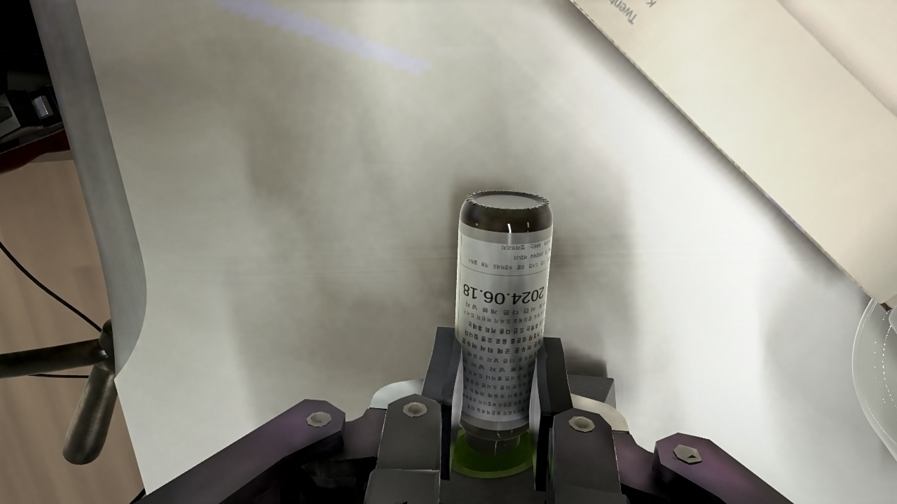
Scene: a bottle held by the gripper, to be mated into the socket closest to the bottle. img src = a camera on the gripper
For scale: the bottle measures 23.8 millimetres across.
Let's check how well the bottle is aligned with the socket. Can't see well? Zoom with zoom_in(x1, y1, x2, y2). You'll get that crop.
zoom_in(260, 124, 640, 504)
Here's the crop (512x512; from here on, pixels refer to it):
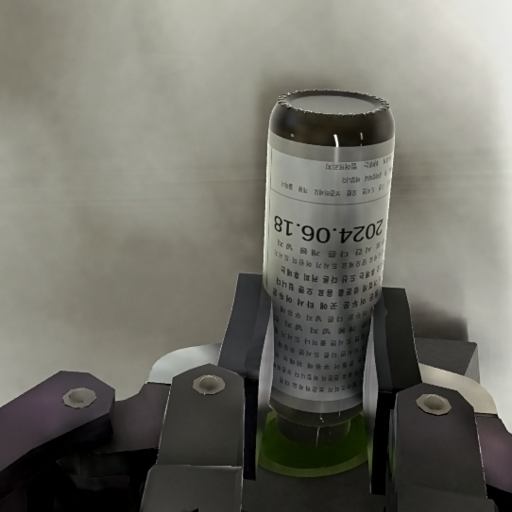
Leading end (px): [312, 422]
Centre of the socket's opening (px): [314, 434]
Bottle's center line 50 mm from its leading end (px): [326, 208]
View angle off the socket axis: 59°
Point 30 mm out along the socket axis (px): [299, 307]
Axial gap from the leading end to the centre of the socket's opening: 4 mm
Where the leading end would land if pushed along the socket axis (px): [314, 438]
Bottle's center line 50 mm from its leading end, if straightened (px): [285, 200]

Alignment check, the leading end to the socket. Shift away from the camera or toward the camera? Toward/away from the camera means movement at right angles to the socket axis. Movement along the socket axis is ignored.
Away

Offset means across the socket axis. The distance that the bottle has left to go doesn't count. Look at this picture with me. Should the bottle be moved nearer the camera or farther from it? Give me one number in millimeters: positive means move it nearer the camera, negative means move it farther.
-2 mm

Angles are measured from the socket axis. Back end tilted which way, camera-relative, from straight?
Toward the camera.

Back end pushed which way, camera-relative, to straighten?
Away from the camera.
